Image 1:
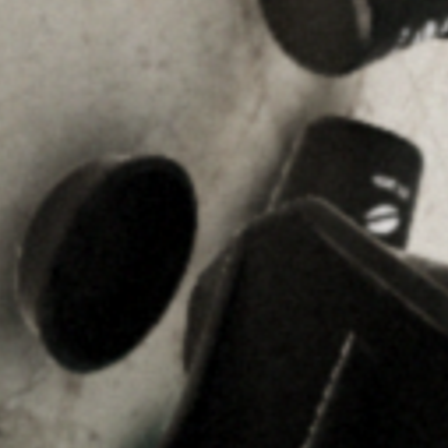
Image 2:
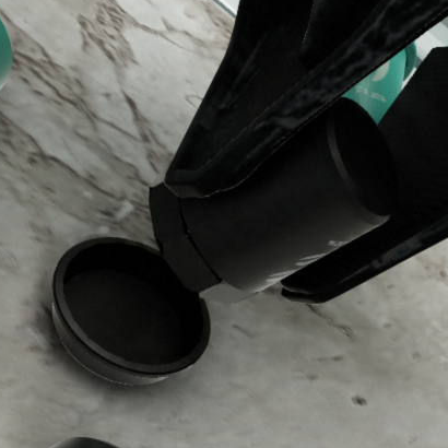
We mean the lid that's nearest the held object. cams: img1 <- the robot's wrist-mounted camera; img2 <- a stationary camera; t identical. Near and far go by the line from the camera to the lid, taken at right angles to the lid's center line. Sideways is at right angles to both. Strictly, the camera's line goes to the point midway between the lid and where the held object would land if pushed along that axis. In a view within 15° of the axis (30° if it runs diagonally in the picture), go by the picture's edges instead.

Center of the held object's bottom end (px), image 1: [268, 329]
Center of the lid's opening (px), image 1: [126, 268]
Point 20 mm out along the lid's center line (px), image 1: [229, 322]
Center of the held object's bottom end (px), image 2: [199, 233]
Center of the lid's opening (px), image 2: [134, 302]
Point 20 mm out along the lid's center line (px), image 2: [171, 245]
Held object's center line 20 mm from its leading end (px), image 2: [277, 197]
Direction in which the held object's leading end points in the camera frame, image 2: [-0.79, 0.29, 0.54]
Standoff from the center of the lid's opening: 27.3 mm
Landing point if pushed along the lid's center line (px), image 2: [147, 312]
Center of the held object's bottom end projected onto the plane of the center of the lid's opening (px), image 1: [123, 254]
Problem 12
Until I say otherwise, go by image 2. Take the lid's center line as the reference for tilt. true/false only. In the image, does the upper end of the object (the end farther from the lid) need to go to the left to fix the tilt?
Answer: true
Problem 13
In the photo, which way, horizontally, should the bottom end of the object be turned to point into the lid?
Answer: Right
